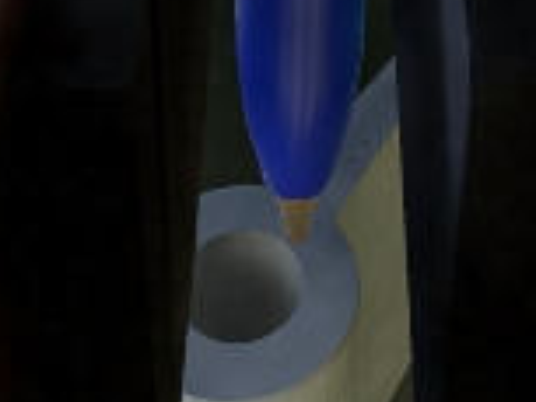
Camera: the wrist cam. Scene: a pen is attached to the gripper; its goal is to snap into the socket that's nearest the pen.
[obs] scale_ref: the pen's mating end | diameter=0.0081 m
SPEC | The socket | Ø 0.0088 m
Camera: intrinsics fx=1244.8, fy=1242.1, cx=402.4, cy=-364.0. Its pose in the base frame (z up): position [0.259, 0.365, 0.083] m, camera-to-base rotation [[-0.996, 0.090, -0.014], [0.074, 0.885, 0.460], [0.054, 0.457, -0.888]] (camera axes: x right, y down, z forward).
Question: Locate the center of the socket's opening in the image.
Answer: x=240, y=284
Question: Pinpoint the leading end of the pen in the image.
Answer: x=296, y=247
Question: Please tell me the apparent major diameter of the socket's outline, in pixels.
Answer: 127
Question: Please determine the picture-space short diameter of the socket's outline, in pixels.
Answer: 111
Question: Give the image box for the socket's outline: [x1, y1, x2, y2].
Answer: [178, 230, 302, 343]
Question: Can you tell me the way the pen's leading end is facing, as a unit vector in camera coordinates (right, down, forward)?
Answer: [-0.05, 0.89, 0.46]
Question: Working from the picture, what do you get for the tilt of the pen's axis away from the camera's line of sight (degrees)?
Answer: 36
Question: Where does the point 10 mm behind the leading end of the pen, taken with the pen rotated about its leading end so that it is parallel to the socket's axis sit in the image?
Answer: x=296, y=150
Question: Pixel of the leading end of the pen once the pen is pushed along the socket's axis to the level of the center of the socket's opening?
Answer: x=296, y=262
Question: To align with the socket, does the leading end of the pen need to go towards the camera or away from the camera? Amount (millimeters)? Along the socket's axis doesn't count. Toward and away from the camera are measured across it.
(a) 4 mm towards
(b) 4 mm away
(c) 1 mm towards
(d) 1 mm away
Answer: c
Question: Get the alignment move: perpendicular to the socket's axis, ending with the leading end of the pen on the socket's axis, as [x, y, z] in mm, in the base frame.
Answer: [3.9, -0.4, 1.7]
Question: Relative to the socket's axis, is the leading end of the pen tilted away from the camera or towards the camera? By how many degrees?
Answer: 0 degrees
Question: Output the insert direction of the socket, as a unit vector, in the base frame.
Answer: [0.11, 0.99, 0.00]
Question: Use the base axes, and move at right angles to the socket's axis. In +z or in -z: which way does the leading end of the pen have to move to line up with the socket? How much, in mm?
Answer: 2 mm +z
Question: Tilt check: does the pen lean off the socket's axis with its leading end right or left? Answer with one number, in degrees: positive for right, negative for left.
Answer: -1
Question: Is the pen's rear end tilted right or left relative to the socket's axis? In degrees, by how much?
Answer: 1 degree right
